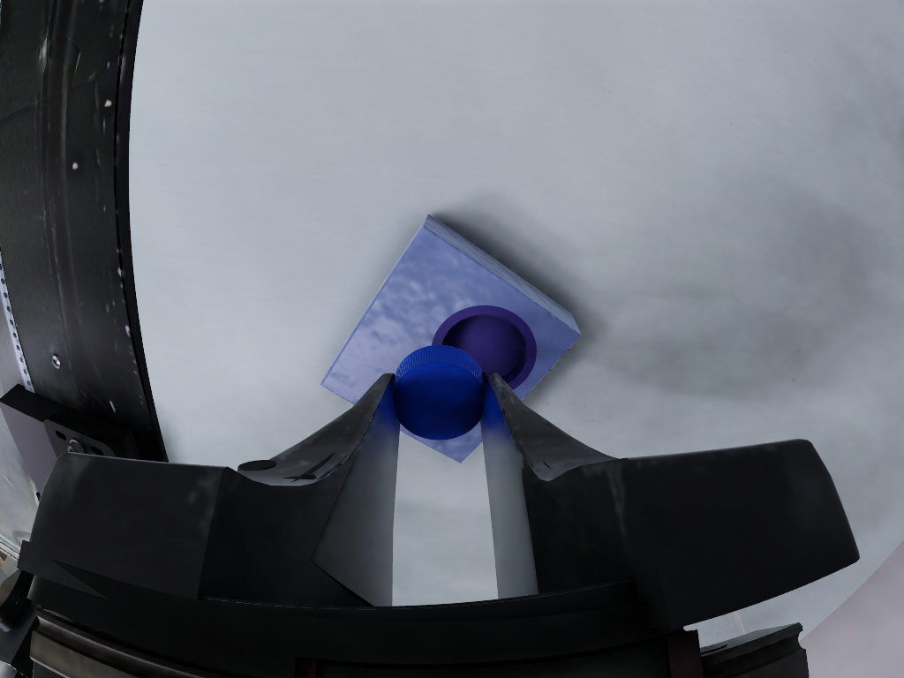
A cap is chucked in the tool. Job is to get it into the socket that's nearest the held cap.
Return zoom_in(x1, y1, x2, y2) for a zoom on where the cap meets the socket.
zoom_in(290, 260, 560, 530)
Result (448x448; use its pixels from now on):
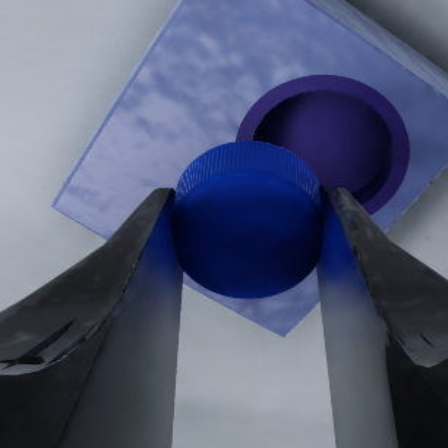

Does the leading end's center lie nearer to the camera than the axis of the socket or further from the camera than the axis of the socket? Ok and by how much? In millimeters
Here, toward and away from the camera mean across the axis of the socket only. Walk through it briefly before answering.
Leading end at (248, 206), socket at (322, 156)
Gap along the axis ≈ 23.2 mm
Pushed straight in, it lands at (254, 152)
Its miss has a component of 1.4 px nearer to the camera
Scale that way ≈ 3.8 px/mm
Offset = 1.4 / 3.8 = 0.4 mm
Final answer: 0.4 mm nearer

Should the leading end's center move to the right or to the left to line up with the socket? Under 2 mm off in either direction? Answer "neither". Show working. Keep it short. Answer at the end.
Leading end at (248, 206), socket at (322, 156)
Gap along the axis ≈ 23.2 mm
Pushed straight in, it lands at (254, 152)
Its miss has a component of 67.6 px to the left
Scale that way ≈ 4.33 px/mm
Offset = 67.6 / 4.33 = 15.6 mm
Final answer: right
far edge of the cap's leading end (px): (247, 266)
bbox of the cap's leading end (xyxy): [173, 139, 323, 266]
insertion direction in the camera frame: [0.04, -0.46, 0.89]
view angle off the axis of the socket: 29°
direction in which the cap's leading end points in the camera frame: [-0.01, -0.45, 0.89]
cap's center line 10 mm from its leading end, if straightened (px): (244, 235)
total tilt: 3°
